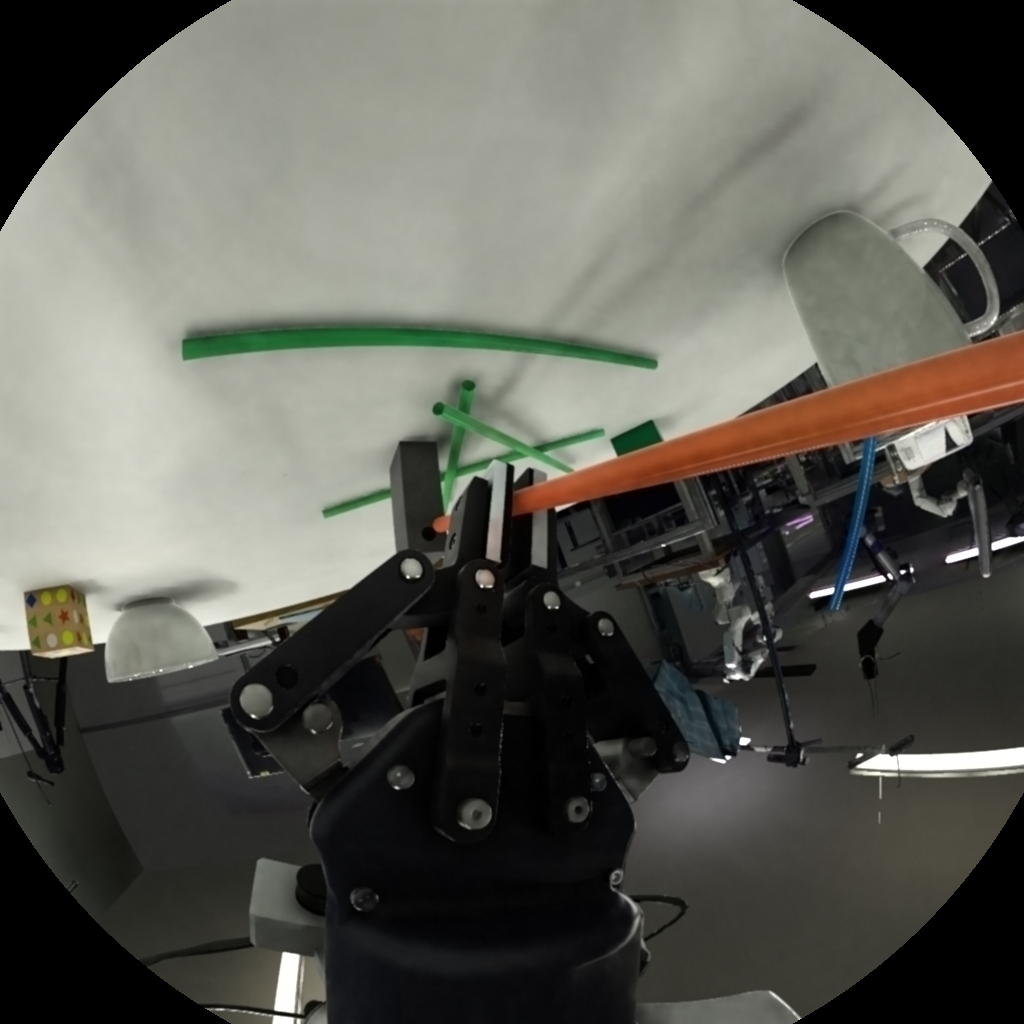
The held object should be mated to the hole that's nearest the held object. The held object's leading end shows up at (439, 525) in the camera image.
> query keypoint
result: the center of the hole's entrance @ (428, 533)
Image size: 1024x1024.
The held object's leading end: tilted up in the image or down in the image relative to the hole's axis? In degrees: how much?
Up, 12°
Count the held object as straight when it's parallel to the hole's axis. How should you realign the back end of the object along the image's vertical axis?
Tilt it up
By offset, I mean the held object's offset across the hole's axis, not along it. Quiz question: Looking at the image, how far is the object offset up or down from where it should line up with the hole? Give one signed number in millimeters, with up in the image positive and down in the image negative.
+1.5 mm
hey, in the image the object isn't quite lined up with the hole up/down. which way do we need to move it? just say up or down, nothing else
down
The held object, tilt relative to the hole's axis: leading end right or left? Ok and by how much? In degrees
Left, 2°
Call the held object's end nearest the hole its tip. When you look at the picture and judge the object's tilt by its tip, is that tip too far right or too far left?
The tip is too far left.
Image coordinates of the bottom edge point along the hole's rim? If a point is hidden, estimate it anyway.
(428, 540)
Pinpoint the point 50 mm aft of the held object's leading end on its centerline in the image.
(470, 516)
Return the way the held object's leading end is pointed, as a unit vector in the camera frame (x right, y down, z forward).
[-0.43, 0.10, 0.90]
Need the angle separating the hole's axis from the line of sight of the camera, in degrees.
20°
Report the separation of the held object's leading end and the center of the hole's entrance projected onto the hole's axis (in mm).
14.3 mm
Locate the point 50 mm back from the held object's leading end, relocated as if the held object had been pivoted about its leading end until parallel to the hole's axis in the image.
(469, 492)
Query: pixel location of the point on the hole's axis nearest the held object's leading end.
(434, 526)
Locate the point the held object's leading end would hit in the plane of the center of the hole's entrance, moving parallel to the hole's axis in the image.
(433, 531)
